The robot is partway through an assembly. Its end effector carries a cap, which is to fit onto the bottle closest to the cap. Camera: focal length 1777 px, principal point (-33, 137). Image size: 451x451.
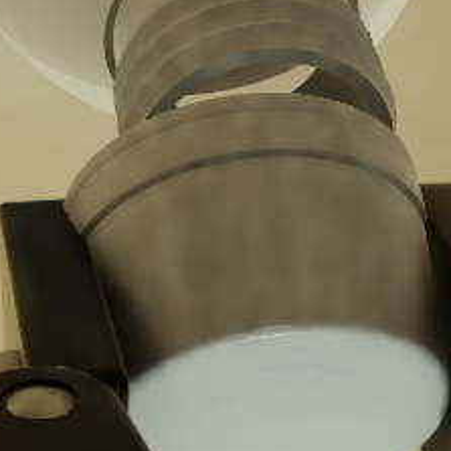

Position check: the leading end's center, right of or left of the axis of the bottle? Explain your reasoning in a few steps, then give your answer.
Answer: Leading end at (236, 206), bottle at (263, 155)
Gap along the axis ≈ 7.7 mm
Pushed straight on, it lands at (224, 154)
Its miss has a component of 37.3 px left
Scale that way ≈ 10.51 px/mm
Offset = 37.3 / 10.51 = 3.5 mm
Answer: left
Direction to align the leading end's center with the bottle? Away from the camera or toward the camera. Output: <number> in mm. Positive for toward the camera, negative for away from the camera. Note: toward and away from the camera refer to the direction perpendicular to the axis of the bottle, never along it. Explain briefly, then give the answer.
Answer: Leading end at (236, 206), bottle at (263, 155)
Gap along the axis ≈ 7.7 mm
Pushed straight on, it lands at (224, 154)
Its miss has a component of 9.4 px toward the camera
Scale that way ≈ 8.09 px/mm
Offset = 9.4 / 8.09 = 1.2 mm
Answer: -1.2
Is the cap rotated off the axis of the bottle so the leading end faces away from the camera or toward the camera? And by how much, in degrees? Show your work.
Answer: If it were straight, the cap would be seen about 41° from end-on
It's seen about 54° from end-on
Its tail end leans 54 - 41 = 13° away from the camera, so its leading end points toward the camera
Answer: toward, 13°
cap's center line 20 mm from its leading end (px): (271, 392)
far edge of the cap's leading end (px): (263, 300)
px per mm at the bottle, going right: 10.5
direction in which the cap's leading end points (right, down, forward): [-0.05, -0.77, 0.63]
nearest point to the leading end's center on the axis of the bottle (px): (276, 206)
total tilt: 13°
